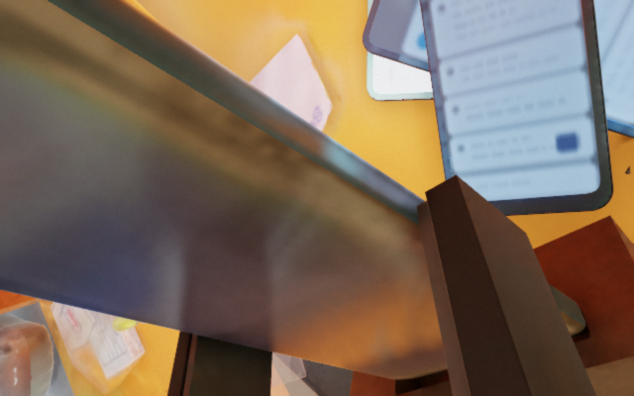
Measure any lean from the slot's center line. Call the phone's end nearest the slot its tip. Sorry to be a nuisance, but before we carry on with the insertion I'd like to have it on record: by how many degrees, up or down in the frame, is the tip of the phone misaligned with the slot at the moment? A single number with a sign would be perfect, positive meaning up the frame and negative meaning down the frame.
+11°
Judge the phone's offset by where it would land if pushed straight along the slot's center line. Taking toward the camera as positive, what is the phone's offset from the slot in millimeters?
5.0 mm
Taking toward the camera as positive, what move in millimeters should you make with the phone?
-5.0 mm
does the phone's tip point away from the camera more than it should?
yes
